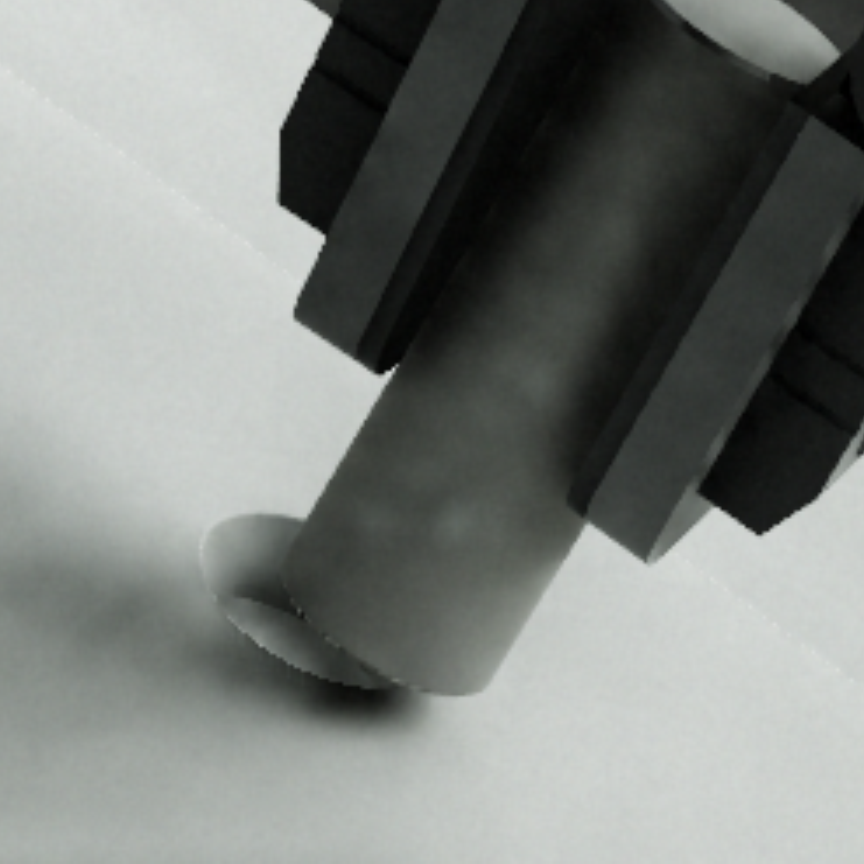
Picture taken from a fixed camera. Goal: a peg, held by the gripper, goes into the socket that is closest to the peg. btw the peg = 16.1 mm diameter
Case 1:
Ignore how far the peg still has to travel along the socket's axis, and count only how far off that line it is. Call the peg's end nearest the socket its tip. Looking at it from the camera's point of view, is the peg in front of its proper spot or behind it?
front
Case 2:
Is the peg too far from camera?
No
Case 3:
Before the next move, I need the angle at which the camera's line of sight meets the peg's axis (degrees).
68
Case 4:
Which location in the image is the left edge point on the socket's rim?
[206, 533]
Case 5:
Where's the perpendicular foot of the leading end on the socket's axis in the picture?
[342, 556]
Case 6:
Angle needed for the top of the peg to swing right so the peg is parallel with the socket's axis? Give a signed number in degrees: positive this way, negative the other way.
-1
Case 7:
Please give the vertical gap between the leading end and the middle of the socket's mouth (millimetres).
3.8
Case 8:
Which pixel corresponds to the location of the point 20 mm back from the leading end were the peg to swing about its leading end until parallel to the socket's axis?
[511, 401]
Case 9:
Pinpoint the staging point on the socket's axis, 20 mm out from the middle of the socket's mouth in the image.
[445, 374]
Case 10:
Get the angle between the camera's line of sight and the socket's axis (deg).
58
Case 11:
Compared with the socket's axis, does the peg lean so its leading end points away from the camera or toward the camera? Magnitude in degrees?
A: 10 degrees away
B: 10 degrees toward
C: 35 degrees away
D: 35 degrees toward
B
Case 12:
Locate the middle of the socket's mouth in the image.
[318, 598]
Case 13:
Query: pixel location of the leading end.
[382, 627]
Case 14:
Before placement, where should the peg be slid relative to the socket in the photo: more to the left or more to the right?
It should be slid more to the left.
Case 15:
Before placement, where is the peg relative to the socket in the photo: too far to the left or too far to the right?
It's too far to the right.
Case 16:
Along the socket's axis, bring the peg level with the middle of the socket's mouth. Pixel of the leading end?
[358, 669]
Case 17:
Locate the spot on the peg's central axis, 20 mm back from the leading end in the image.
[528, 385]
